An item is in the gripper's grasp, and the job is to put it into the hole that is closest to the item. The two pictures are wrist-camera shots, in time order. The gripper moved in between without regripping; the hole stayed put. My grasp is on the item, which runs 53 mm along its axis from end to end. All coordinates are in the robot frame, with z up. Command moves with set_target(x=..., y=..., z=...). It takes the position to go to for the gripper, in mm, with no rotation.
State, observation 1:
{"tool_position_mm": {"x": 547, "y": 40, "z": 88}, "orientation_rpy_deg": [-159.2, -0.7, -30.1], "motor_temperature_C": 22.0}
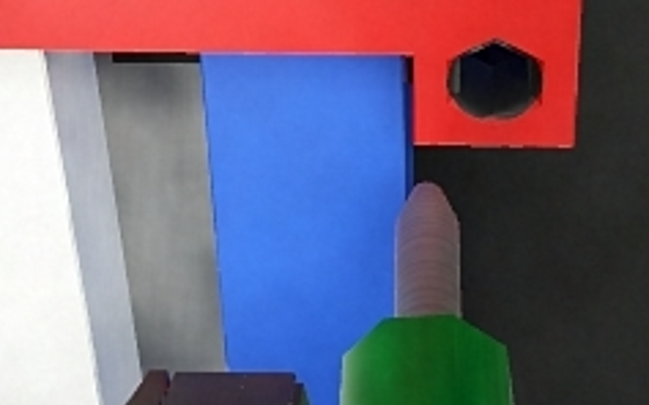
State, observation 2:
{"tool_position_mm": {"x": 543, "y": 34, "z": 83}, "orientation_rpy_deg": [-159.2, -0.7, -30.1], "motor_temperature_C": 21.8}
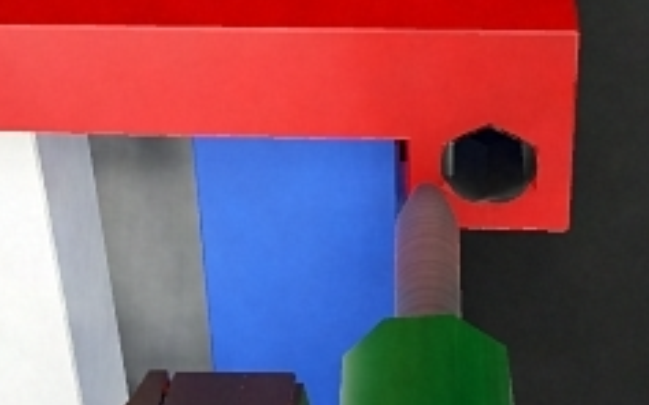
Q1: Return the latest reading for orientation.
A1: [-159.2, -0.7, -30.1]
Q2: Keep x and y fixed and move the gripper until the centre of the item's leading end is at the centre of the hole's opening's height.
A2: set_target(x=543, y=34, z=82)
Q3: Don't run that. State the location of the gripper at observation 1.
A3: {"x": 547, "y": 40, "z": 88}
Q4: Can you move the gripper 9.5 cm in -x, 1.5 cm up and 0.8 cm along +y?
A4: set_target(x=448, y=42, z=98)
